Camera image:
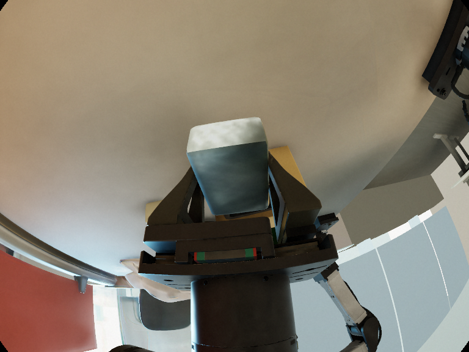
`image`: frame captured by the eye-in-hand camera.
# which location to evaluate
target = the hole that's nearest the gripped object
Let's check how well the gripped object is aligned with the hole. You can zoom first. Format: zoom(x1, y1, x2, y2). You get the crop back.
zoom(150, 80, 330, 260)
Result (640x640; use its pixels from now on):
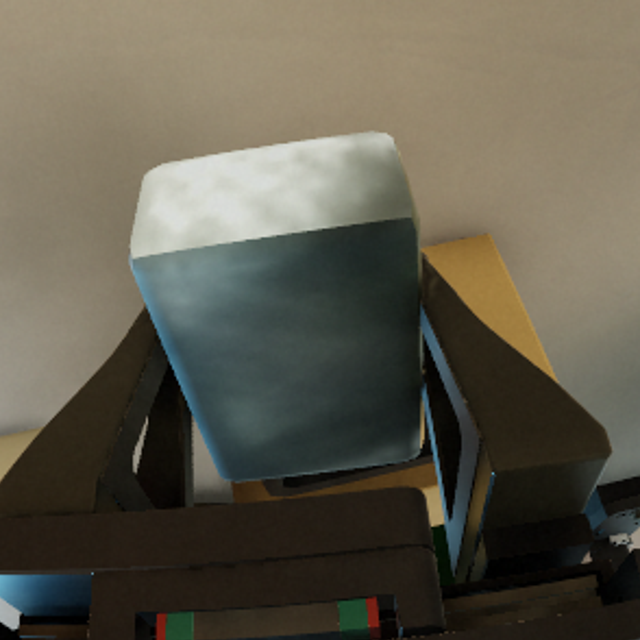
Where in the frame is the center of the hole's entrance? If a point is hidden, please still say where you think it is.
[358, 418]
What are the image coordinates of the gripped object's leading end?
[317, 428]
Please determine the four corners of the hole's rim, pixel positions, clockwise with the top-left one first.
[258, 392], [432, 351], [465, 446], [277, 491]
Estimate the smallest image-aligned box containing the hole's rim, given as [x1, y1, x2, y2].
[258, 351, 465, 491]
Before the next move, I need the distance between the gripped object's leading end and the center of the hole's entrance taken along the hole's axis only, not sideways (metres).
0.0173
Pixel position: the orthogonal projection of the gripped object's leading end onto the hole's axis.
[355, 390]
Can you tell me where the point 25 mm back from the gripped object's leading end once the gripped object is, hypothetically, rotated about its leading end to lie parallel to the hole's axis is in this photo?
[306, 382]
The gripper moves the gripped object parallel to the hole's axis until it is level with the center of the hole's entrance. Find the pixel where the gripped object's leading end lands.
[324, 454]
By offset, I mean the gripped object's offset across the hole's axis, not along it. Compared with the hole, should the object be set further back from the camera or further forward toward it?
Further back
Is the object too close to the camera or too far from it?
Too close
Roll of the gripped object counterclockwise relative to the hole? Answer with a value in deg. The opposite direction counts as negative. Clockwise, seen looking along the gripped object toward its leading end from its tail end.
-7
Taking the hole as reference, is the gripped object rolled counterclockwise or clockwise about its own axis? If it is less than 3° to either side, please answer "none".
Clockwise
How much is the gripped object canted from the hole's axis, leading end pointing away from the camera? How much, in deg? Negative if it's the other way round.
-8
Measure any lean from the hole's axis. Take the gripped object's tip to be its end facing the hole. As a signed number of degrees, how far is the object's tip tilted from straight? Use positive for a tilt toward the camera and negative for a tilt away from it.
+8°
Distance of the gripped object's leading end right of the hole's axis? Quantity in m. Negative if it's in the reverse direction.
-0.0121
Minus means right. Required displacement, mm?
-12.1 mm
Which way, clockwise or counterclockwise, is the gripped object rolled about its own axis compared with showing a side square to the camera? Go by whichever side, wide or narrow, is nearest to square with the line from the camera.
Clockwise
